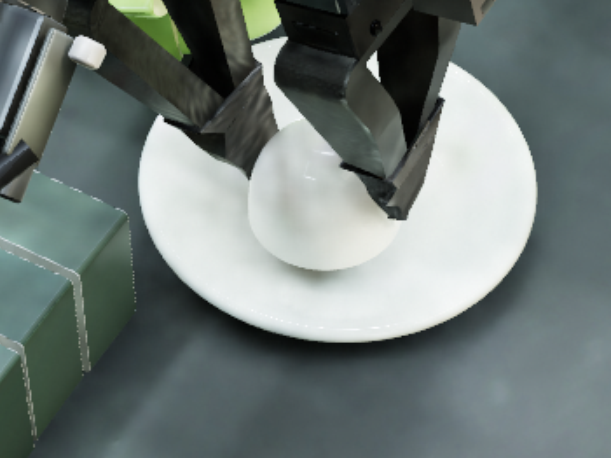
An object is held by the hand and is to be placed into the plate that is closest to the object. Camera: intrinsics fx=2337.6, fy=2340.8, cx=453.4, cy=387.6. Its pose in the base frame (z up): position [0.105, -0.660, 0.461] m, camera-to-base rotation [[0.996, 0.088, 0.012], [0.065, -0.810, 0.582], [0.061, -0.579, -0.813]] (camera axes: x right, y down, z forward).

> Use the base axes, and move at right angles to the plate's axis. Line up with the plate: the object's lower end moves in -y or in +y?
+y
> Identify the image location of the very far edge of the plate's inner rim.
[344, 47]
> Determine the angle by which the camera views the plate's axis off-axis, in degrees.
41
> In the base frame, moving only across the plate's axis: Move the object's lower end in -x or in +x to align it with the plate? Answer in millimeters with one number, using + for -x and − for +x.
-2.6
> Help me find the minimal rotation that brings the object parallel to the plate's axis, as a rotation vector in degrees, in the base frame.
[1, 1, 0]
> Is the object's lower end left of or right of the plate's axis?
Left
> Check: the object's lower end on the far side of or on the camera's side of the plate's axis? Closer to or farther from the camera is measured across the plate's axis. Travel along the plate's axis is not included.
Camera's side
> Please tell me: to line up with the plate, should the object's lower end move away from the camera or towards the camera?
Away
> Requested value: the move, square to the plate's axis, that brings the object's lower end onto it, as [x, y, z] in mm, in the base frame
[2.6, 13.1, 0.0]
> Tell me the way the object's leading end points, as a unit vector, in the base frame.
[0.03, -0.02, -1.00]
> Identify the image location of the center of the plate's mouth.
[340, 177]
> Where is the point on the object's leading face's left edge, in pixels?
[248, 211]
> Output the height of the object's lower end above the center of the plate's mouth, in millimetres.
1.5
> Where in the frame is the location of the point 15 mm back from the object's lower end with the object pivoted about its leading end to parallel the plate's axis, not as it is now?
[326, 173]
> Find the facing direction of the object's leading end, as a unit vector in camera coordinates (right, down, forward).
[-0.04, 0.60, 0.80]
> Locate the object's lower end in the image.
[325, 212]
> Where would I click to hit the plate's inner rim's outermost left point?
[161, 171]
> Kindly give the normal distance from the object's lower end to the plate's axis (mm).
13.4
